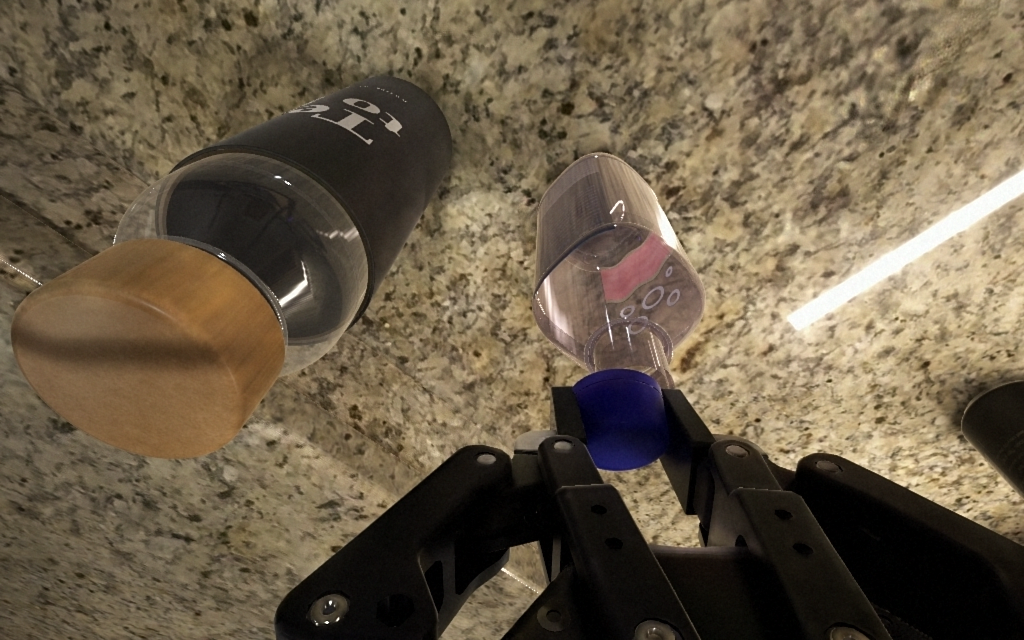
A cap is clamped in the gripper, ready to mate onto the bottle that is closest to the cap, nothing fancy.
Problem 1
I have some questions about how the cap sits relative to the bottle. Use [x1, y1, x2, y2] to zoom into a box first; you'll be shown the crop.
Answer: [450, 300, 670, 520]
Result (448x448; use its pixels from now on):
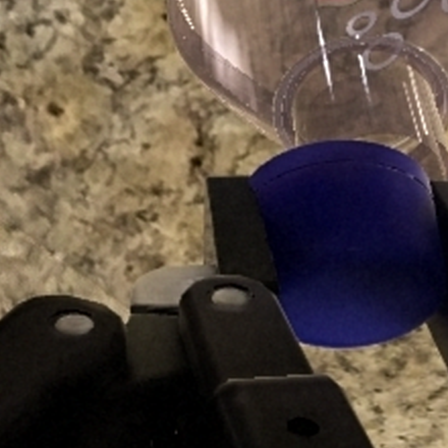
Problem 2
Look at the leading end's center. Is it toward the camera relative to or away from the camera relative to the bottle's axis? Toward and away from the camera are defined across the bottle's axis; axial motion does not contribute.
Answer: Toward
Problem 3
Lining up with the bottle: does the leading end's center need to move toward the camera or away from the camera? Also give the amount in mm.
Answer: Away, 3.7 mm
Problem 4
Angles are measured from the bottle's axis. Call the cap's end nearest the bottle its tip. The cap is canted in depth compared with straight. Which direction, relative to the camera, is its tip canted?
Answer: Toward the camera
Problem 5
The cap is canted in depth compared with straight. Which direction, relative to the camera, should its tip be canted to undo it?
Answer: Away from the camera
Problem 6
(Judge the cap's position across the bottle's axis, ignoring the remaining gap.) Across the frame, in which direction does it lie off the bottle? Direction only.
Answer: left
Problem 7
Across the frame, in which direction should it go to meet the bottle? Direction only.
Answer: right
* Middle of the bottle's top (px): [379, 186]
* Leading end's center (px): [333, 197]
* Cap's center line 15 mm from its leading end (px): [345, 279]
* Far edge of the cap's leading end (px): [345, 248]
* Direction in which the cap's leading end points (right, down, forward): [0.03, -0.71, 0.70]
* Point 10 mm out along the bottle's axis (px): [388, 227]
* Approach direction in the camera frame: [0.06, -0.53, 0.84]
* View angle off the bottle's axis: 41.0 degrees
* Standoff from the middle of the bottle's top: 5.3 mm
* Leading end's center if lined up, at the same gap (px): [383, 207]
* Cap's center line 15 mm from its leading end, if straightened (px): [344, 264]
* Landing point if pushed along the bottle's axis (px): [330, 176]
